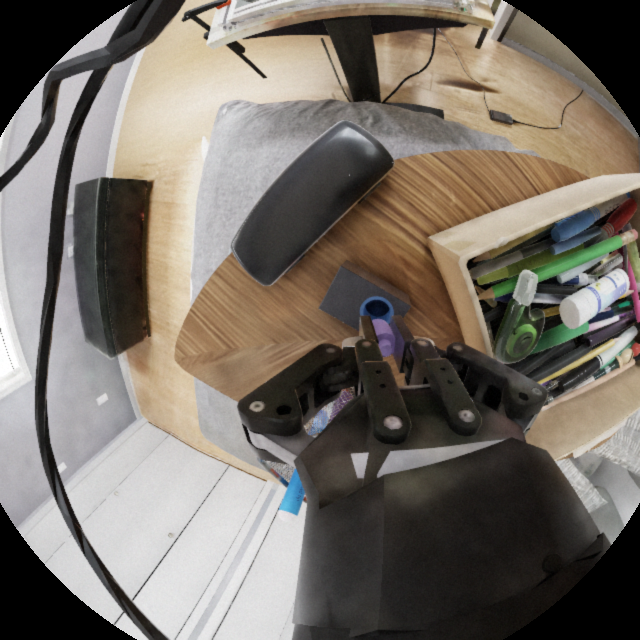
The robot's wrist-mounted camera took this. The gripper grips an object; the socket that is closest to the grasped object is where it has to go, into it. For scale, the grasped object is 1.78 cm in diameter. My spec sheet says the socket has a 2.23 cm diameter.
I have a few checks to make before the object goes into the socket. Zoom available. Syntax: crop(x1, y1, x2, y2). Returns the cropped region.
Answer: crop(320, 280, 420, 380)
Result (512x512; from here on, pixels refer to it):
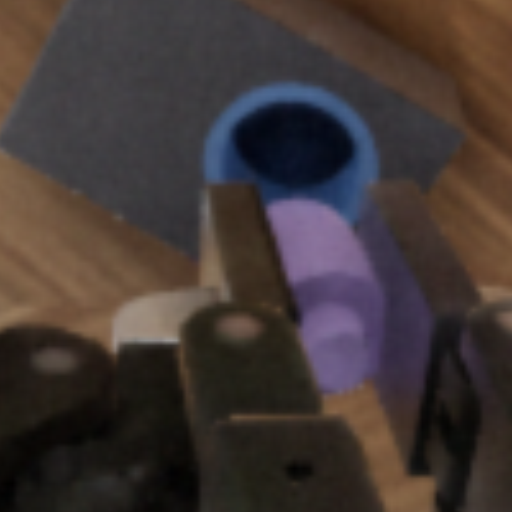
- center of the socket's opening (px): x=290, y=168
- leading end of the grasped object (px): x=294, y=252
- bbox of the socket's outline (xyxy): [220, 101, 360, 232]
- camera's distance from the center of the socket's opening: 20.7 cm
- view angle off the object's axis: 25°
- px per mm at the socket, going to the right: 6.3
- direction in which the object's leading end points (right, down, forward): [0.06, -0.36, 0.93]
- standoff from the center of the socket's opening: 26.8 mm
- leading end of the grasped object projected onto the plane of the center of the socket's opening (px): x=302, y=183

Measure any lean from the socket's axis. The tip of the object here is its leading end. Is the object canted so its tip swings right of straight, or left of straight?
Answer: Left

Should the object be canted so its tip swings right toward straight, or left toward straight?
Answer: Right

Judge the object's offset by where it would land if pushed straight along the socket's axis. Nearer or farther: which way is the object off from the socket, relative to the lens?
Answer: Farther
